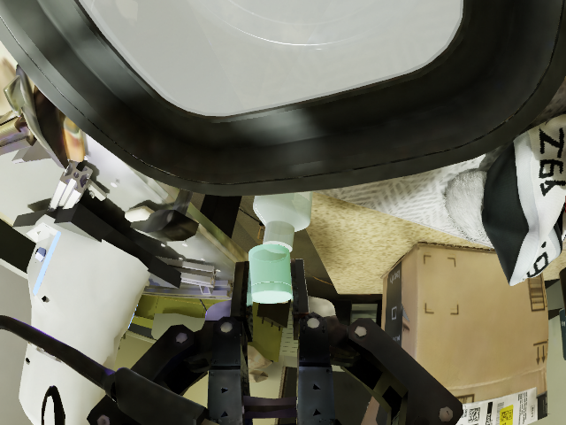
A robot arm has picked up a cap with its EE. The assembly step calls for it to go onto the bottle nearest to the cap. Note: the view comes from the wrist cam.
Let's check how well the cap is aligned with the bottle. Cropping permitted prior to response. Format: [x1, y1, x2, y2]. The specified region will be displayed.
[210, 220, 320, 330]
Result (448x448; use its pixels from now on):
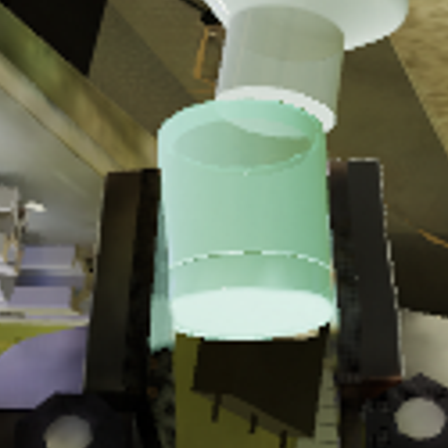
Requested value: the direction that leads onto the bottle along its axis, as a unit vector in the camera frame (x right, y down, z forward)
[0.13, -0.85, 0.51]
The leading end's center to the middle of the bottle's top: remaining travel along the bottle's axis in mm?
7.5 mm
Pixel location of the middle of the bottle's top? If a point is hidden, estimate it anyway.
(274, 113)
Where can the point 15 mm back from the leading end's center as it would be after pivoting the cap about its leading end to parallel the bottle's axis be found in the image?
(224, 240)
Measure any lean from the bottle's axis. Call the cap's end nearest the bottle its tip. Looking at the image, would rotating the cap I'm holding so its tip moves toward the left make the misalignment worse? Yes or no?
Yes
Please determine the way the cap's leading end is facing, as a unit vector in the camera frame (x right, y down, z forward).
[-0.05, -0.83, 0.55]
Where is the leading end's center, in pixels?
(241, 135)
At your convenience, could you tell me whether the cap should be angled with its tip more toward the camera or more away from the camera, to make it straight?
Toward
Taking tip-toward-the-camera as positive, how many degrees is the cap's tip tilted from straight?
-4 degrees
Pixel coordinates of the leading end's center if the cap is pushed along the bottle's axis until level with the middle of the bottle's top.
(249, 85)
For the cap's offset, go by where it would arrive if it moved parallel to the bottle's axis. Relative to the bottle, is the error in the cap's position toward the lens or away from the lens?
Toward the lens
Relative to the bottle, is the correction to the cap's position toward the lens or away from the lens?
Away from the lens
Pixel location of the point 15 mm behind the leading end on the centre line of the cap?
(244, 239)
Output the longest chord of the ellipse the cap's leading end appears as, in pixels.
167 px
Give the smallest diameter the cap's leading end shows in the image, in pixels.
71 px
